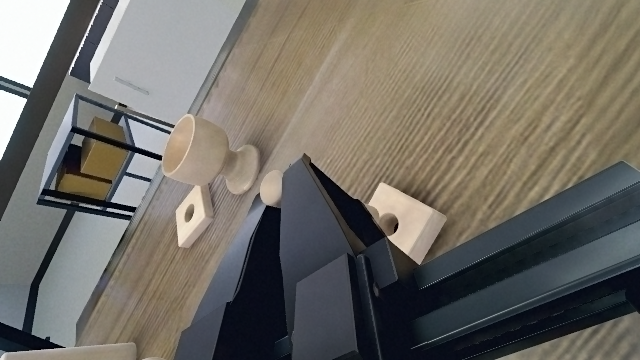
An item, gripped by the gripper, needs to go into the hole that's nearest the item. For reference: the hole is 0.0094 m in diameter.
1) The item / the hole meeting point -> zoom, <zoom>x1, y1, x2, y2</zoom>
<zoom>340, 160, 440, 260</zoom>
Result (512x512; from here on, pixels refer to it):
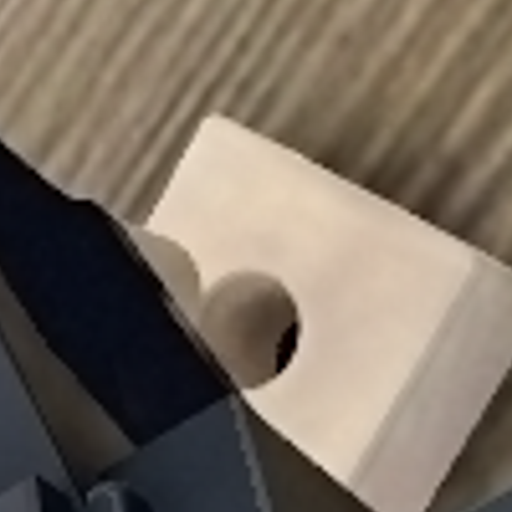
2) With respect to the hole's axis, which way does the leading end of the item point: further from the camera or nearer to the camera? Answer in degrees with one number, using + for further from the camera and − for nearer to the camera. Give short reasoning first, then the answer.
Leading end at (147, 296)
10 mm back along its center line: (74, 272)
If it were straight, that would be at (67, 266)
The difference has a component of 8.6 px nearer to the camera
At about 11.89 px/mm, that's 8.6 / 11.89 = 0.7 mm
Its back end leans asin(0.7 / 10) = 4° that way, so its leading end points further from the camera
Final answer: +4
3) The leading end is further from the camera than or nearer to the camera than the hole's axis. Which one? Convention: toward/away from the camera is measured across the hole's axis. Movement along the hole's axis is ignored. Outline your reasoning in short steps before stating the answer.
Leading end at (147, 296), hole at (242, 328)
Gap along the axis ≈ 20.4 mm
Pushed straight in, it lands at (283, 346)
Its miss has a component of 44.5 px nearer to the camera
Scale that way ≈ 10.88 px/mm
Offset = 44.5 / 10.88 = 4.1 mm
Final answer: nearer
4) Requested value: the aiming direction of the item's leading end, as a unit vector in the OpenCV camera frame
[0.61, 0.25, 0.75]
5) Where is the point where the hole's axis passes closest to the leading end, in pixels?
(105, 277)
